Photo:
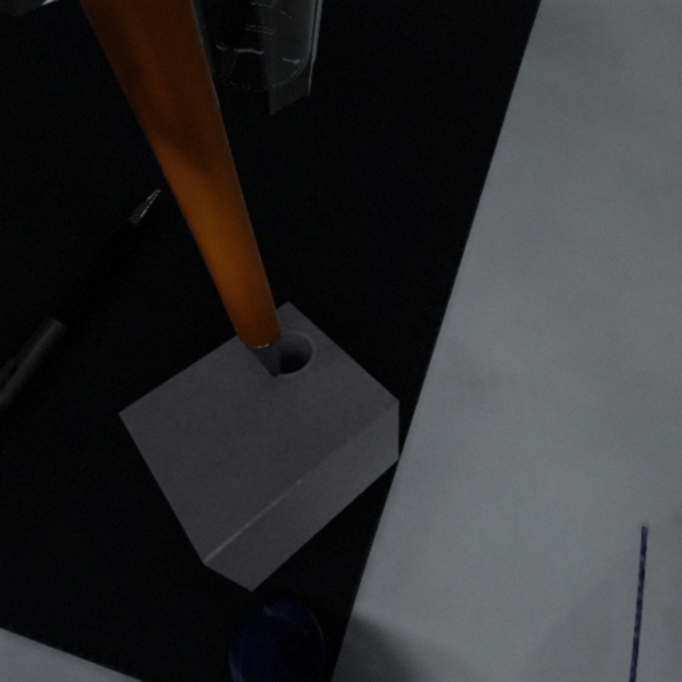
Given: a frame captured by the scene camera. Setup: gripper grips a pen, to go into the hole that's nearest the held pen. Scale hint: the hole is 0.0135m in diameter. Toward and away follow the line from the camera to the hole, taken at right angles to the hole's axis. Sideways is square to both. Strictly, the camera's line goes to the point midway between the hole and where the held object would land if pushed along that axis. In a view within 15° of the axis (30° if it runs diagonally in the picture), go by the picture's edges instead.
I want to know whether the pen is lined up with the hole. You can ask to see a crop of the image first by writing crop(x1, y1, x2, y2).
crop(180, 270, 360, 450)
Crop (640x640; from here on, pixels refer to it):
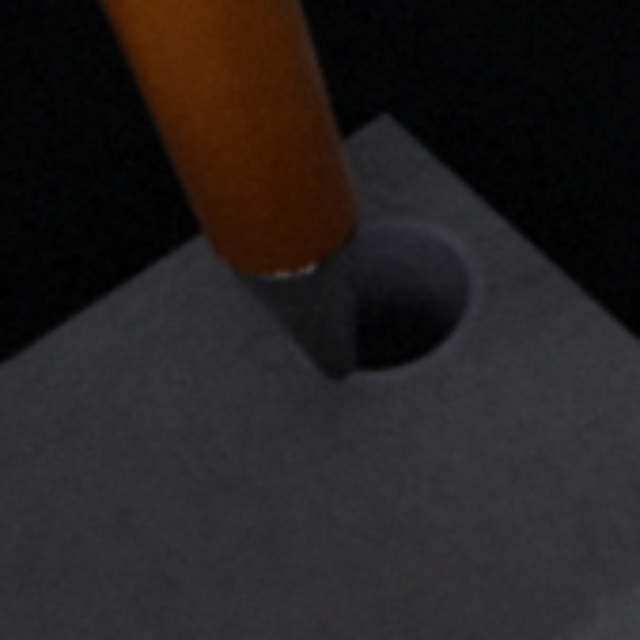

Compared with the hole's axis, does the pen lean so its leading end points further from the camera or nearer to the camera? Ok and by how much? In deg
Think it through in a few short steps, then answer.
If it were straight, the pen would be seen about 36° from end-on
It's seen about 35° from end-on
Its back end leans 36 - 35 = 1° nearer to the camera, so its leading end points further from the camera
Final answer: Further, 1°

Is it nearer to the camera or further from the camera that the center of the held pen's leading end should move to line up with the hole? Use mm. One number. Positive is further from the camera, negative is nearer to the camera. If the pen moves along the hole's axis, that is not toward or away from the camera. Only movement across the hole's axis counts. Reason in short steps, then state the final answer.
Leading end at [339, 368], hole at [382, 296]
Gap along the axis ≈ 0.9 mm
Pushed straight in, it lands at [341, 374]
Its miss has a component of 59.3 px nearer to the camera
Scale that way ≈ 10.65 px/mm
Offset = 59.3 / 10.65 = 5.6 mm
Final answer: +5.6

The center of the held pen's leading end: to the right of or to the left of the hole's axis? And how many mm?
Left, 4.8 mm
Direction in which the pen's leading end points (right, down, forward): [0.08, 0.60, 0.79]
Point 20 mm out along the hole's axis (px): [321, 118]
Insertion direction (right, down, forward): [0.10, 0.61, 0.79]
